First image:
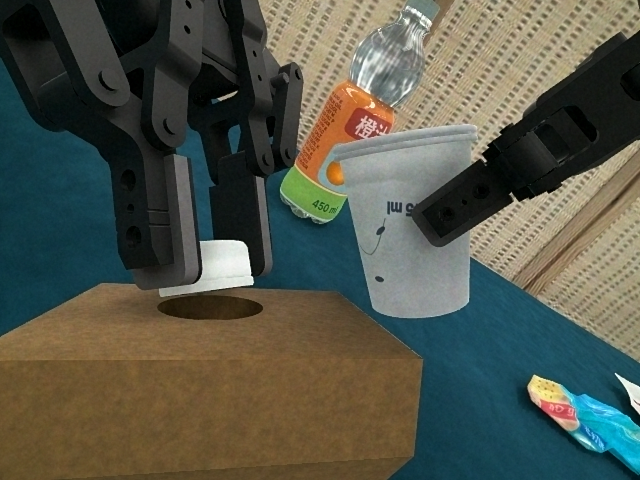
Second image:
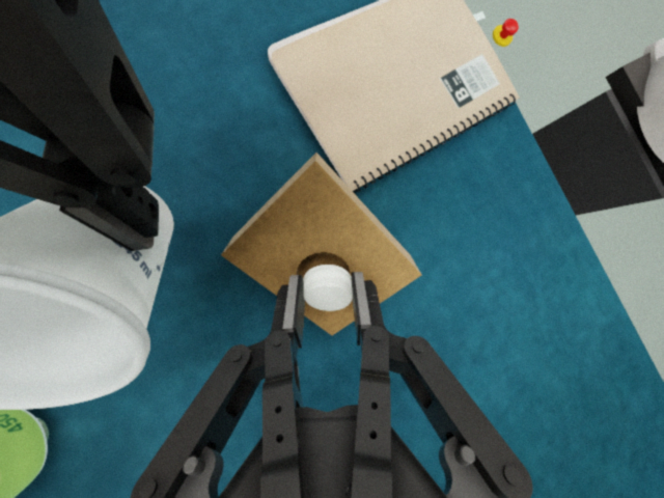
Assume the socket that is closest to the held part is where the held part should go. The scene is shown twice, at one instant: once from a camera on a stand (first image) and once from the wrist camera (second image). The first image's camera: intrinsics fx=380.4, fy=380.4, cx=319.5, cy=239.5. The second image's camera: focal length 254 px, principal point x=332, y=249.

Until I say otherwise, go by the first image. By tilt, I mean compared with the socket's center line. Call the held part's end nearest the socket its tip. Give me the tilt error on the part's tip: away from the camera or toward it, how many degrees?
Toward the camera, 11°
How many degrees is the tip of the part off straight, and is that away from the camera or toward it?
11°, toward the camera
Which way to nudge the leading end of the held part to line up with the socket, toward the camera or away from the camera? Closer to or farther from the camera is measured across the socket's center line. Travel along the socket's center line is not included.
Away
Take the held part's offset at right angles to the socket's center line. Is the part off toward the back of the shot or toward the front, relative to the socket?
Toward the front
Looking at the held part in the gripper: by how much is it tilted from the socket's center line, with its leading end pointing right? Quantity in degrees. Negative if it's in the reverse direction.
10
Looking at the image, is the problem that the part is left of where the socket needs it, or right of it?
It's left of it.
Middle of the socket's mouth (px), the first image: x=212, y=306
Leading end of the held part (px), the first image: x=208, y=292
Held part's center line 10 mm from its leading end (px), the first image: x=205, y=263
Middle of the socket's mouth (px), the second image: x=323, y=275
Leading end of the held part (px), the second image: x=327, y=279
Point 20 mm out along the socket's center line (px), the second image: x=323, y=295
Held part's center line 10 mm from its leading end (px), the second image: x=327, y=292
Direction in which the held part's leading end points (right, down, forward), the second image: [-0.02, -0.71, 0.71]
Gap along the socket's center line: 5.4 mm
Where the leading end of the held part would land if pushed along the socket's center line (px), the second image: x=327, y=274
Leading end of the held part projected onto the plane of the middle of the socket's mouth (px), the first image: x=207, y=307
